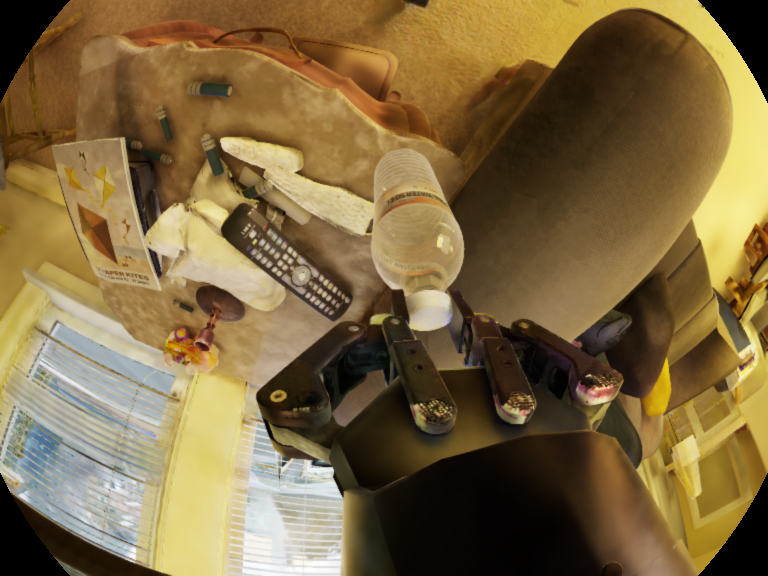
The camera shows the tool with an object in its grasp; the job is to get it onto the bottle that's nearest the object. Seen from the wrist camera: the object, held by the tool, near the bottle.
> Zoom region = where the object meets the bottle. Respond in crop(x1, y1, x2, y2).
crop(380, 260, 480, 360)
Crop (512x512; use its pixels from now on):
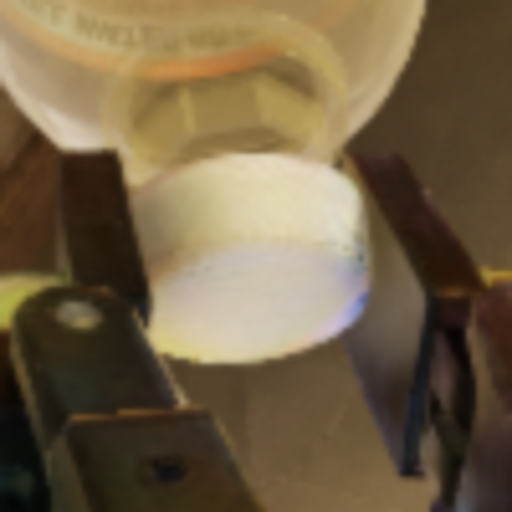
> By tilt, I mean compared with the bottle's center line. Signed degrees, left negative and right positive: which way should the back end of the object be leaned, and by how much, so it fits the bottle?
+2.5°
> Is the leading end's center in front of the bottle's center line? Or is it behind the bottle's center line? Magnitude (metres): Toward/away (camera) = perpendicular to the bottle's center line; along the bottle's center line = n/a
0.0016 m behind
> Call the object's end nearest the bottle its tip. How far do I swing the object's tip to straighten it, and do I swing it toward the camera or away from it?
10.4°, away from the camera
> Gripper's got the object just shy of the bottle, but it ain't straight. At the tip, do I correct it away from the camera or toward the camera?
Away
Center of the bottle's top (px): x=237, y=191
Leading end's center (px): x=238, y=224
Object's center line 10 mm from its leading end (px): x=246, y=302
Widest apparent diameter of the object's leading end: 257 px
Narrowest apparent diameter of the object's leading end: 134 px
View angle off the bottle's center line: 47.1 degrees
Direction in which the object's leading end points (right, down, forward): [-0.02, -0.82, 0.57]
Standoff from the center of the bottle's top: 0.0036 m
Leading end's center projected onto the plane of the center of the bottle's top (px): x=234, y=201
